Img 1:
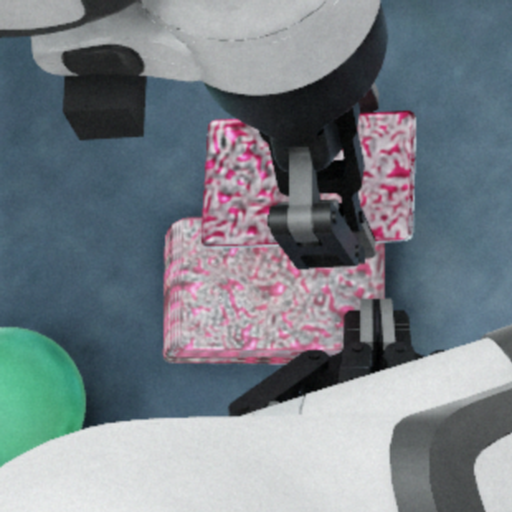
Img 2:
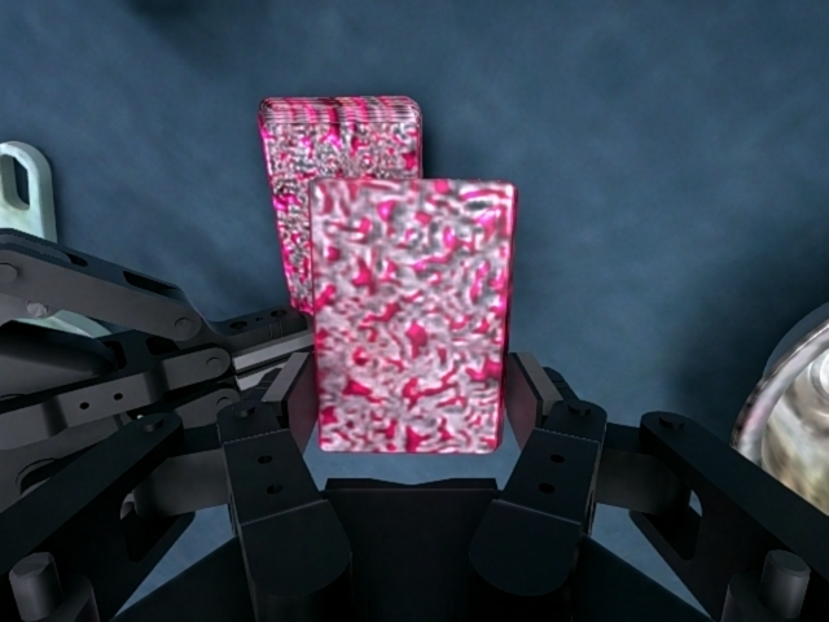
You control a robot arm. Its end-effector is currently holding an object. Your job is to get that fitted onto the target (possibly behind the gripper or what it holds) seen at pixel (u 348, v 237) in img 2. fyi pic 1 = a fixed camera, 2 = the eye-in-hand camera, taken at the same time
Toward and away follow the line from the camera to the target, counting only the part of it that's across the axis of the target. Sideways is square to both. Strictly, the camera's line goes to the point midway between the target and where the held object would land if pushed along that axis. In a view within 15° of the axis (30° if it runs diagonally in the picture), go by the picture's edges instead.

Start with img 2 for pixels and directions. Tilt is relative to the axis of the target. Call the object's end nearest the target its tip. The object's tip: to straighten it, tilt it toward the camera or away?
Toward, by 15°.
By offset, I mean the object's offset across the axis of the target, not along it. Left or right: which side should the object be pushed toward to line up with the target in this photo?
left
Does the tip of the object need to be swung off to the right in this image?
Yes.
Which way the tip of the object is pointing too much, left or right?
It points too much to the left.
